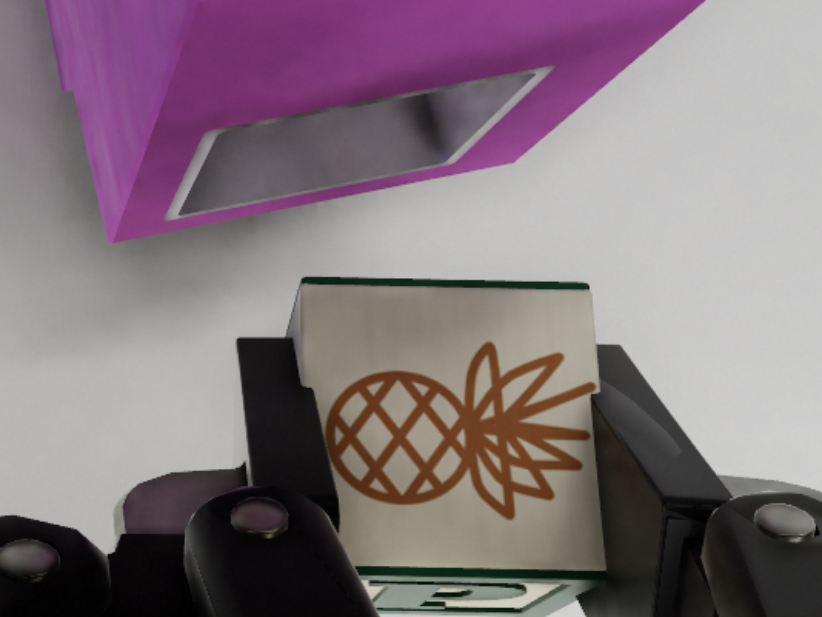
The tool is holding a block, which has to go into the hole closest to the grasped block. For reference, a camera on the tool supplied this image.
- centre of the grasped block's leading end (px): (423, 321)
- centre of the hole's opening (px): (343, 149)
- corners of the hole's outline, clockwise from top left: (218, 133), (538, 72), (444, 163), (177, 216)
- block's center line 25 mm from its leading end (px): (433, 553)
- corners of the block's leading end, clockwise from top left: (300, 275), (592, 281), (528, 360), (278, 355)
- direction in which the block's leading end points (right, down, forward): [0.02, -0.93, 0.38]
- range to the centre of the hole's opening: 17.5 cm
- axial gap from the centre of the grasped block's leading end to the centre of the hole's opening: 20 mm
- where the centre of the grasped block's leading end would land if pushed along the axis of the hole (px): (377, 150)
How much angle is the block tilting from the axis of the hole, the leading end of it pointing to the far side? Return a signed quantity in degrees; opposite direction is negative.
11
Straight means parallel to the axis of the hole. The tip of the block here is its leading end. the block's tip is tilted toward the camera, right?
no
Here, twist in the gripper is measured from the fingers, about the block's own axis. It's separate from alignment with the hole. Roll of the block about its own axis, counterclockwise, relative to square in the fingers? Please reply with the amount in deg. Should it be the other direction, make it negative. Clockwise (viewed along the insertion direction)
0
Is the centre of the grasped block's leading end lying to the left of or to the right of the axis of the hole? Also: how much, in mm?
right, 4 mm
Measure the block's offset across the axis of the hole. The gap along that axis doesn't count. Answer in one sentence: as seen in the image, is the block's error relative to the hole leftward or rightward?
Its error is rightward.
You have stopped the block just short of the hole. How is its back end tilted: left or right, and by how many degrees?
Left, 12°
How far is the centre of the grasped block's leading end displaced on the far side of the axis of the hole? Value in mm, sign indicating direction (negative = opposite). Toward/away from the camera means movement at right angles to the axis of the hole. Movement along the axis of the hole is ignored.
5
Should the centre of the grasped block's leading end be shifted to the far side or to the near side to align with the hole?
near side
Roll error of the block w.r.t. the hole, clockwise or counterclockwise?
counterclockwise
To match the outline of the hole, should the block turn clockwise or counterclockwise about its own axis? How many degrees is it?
clockwise, 5 degrees
